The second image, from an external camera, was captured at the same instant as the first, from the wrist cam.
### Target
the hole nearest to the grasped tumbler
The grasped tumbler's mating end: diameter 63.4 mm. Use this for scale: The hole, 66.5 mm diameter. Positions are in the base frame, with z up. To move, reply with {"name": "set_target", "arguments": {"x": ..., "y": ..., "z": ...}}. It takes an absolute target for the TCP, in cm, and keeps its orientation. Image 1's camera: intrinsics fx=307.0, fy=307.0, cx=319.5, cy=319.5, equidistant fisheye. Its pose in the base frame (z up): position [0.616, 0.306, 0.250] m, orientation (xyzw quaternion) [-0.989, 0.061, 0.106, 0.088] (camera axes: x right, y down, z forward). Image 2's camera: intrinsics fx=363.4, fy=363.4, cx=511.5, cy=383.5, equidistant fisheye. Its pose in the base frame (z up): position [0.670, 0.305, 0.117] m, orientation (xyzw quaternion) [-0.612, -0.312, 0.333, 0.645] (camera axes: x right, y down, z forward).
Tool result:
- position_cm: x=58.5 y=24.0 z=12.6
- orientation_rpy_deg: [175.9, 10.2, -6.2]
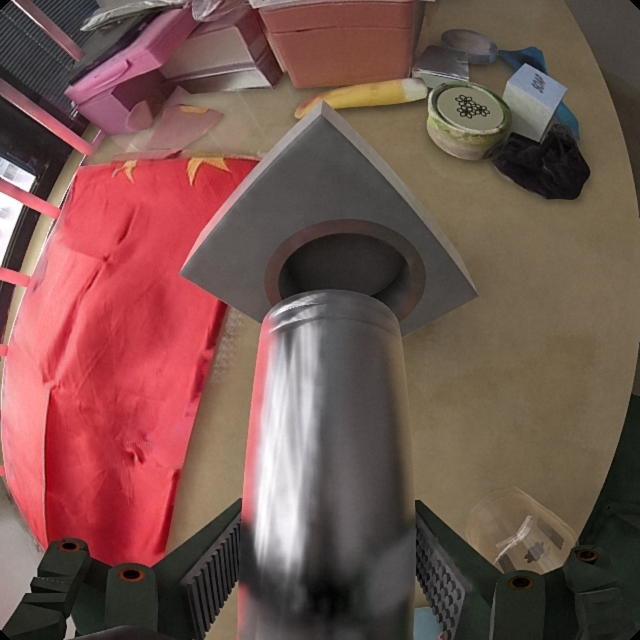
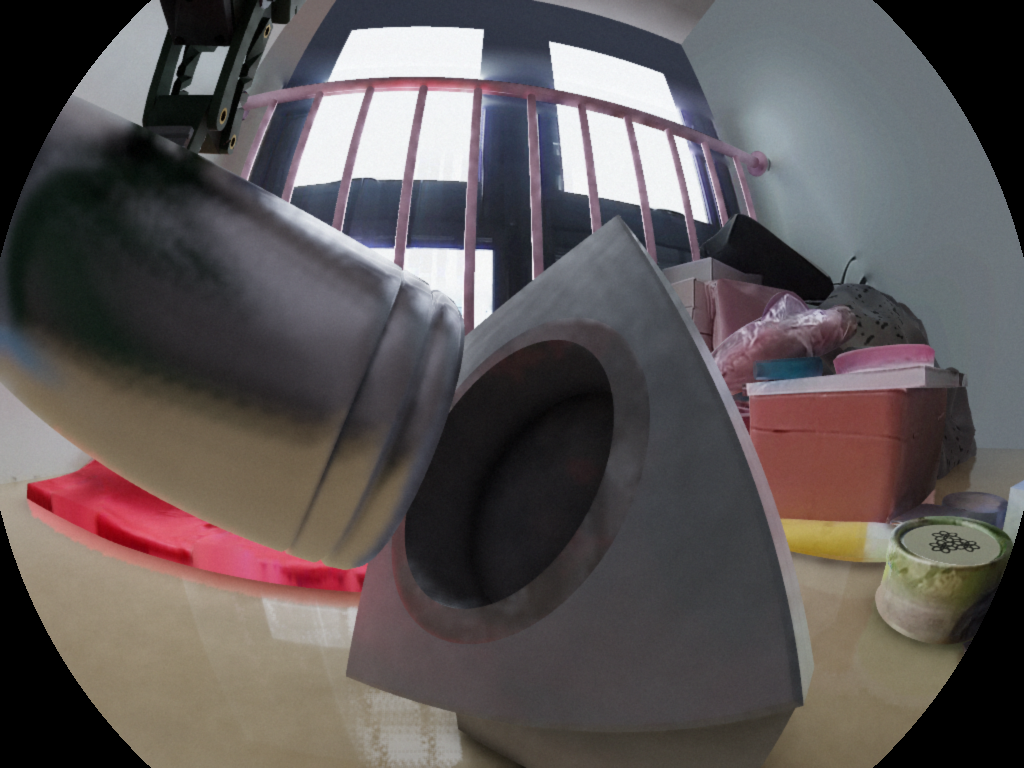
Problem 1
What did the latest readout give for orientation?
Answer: [175.9, 10.2, -6.2]
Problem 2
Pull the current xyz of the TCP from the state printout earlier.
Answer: x=58.5 y=24.0 z=12.6
